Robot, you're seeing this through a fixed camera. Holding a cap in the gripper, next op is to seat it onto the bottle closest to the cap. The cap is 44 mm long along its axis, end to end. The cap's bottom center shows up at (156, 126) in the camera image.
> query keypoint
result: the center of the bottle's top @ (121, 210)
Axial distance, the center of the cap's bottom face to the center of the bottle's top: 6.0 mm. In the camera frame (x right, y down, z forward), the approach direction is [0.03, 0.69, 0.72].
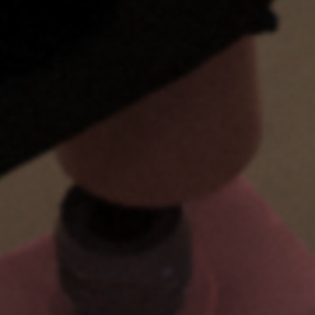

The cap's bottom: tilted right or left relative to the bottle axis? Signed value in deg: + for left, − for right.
-1

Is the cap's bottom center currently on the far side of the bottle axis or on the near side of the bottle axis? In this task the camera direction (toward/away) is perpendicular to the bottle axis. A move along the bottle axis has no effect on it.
Far side

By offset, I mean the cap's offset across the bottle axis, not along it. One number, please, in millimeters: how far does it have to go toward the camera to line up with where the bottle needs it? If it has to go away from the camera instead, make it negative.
+3.4 mm
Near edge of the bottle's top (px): (124, 258)
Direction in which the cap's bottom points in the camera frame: [0.05, 0.68, 0.73]
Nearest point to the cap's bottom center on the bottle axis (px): (117, 161)
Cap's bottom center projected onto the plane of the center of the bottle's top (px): (159, 176)
